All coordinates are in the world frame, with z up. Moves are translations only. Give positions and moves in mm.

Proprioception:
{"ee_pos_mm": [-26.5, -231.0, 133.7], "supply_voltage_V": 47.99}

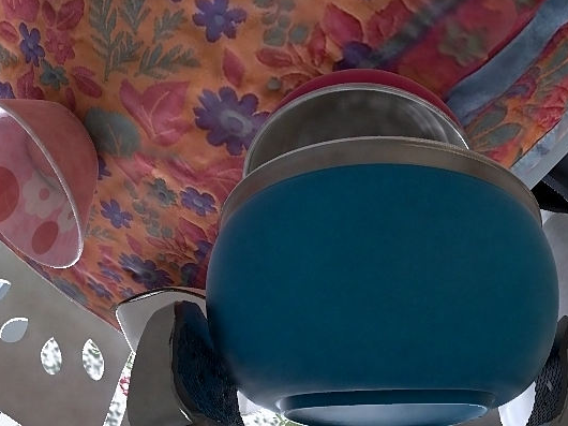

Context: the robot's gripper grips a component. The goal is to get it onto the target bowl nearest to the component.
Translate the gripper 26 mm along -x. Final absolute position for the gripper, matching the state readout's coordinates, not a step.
[-52.5, -231.0, 133.7]

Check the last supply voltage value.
47.99 V
